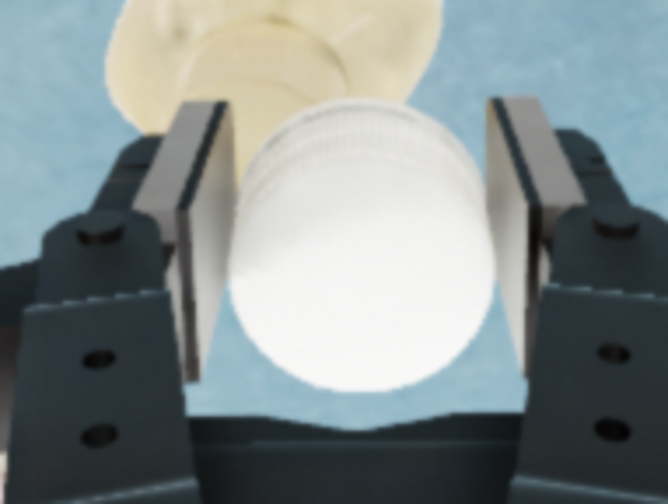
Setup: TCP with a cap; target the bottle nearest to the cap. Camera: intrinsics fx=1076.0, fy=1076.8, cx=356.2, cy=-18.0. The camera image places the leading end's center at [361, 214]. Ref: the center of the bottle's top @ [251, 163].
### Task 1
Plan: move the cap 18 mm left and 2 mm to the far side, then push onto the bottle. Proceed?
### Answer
No. Tilt the cap's rear end 8 degrees to the far side, pivoting on its leading end. Then make that move, and push it straight on.
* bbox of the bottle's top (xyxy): [154, 76, 348, 245]
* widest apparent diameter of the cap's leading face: 251 px
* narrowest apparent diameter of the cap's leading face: 228 px
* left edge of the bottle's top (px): [152, 154]
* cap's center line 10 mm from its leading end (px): [361, 247]
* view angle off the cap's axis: 27 degrees
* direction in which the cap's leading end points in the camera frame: [0.00, -0.25, 0.97]
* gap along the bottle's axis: 15 mm
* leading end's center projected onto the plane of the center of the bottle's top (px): [361, 163]
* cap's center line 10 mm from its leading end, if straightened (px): [361, 255]
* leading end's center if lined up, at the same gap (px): [242, 215]
